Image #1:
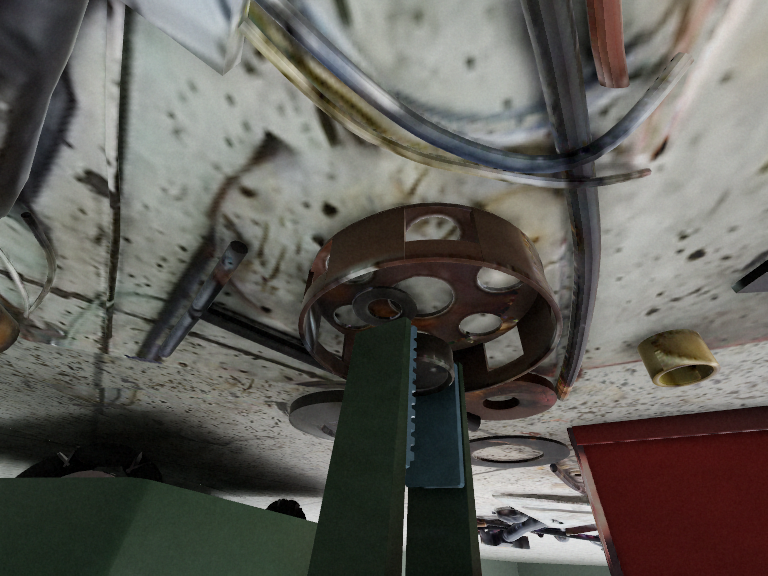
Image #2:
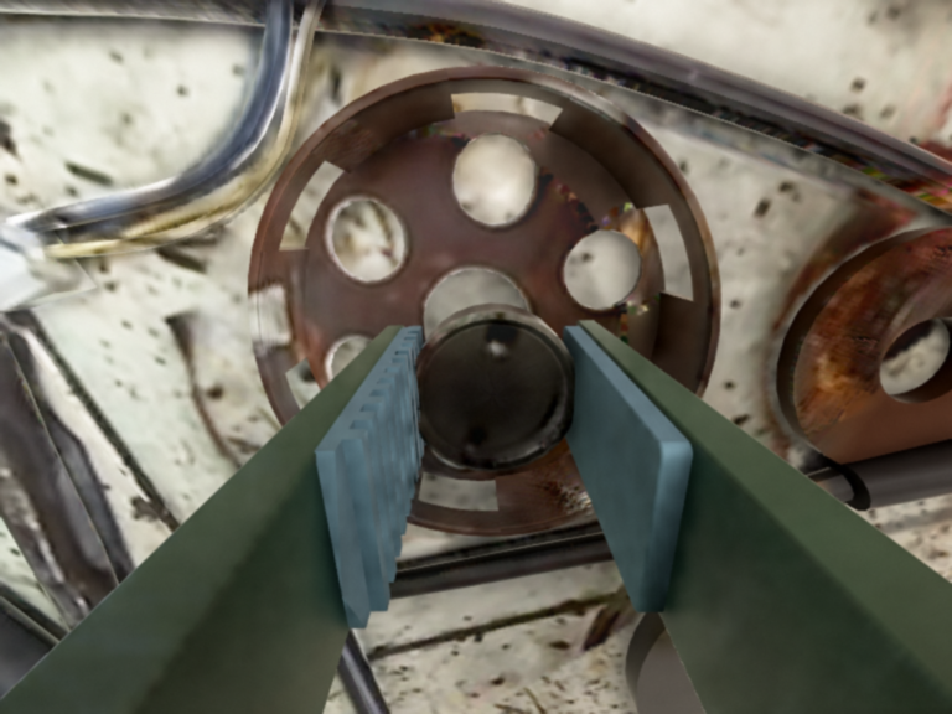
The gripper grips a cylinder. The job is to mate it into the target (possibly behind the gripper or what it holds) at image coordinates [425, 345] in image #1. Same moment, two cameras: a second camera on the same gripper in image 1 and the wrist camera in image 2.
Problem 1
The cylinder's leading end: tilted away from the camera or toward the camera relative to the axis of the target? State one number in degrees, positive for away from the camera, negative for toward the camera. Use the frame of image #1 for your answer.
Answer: 0

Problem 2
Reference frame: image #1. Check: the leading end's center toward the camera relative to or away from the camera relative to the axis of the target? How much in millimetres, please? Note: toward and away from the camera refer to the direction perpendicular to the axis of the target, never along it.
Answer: away, 5 mm

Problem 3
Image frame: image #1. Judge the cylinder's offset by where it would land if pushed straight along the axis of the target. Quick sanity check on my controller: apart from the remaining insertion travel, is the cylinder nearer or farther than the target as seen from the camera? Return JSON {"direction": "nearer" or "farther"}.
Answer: {"direction": "farther"}
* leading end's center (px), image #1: (411, 353)
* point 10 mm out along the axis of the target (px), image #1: (426, 368)
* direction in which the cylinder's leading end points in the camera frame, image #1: [0.05, -0.76, 0.65]
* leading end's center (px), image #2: (491, 377)
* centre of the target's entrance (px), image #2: (484, 344)
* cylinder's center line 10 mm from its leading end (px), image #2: (492, 396)
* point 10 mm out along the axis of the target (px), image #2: (484, 358)
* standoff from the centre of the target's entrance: 1 mm
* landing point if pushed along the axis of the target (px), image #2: (491, 376)
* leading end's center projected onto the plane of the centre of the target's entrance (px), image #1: (411, 351)
